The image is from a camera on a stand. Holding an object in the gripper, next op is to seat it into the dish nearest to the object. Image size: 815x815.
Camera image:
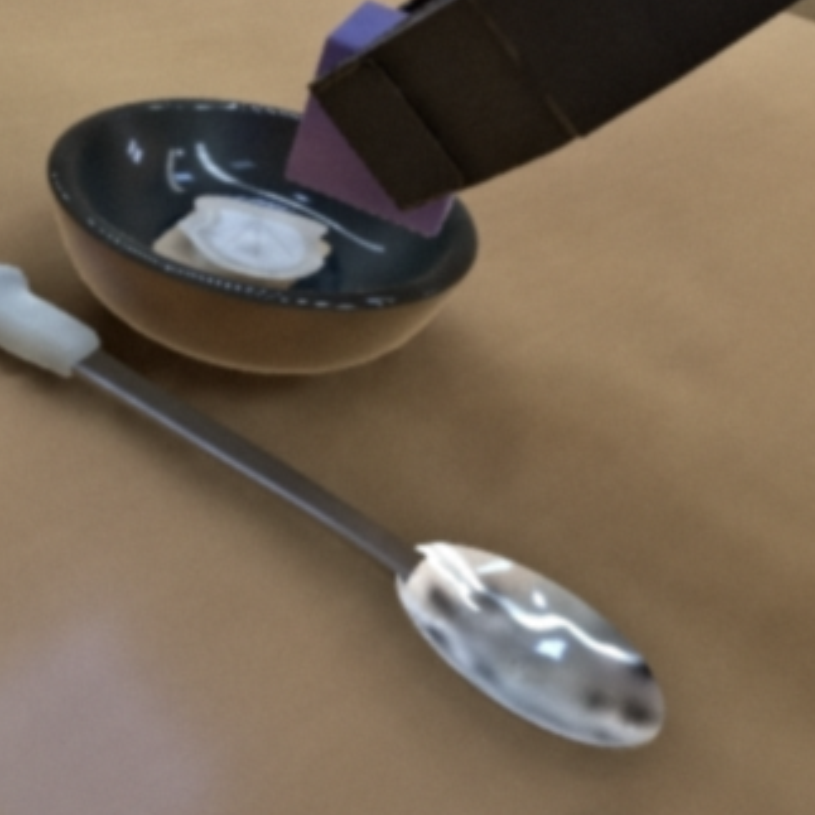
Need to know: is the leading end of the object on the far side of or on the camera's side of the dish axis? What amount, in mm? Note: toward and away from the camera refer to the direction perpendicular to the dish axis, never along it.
camera's side, 28 mm
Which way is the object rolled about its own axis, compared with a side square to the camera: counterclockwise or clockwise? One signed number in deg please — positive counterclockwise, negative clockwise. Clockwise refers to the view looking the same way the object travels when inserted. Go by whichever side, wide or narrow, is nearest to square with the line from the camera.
-6
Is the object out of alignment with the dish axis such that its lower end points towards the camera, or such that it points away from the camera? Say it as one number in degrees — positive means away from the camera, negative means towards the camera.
1
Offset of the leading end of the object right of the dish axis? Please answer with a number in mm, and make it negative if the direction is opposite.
22
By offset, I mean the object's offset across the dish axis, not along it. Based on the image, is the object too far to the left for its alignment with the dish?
No
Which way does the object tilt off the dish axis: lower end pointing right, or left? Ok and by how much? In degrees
left, 4°
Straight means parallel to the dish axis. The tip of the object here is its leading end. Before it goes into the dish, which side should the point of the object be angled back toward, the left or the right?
It should be angled back toward the right.
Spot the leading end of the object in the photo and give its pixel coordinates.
(375, 179)
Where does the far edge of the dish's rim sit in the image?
(288, 113)
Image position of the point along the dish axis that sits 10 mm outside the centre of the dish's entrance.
(273, 143)
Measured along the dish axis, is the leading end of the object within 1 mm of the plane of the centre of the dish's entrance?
no
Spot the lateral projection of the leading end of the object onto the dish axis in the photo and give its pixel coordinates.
(282, 100)
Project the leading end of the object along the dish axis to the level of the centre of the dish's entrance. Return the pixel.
(352, 270)
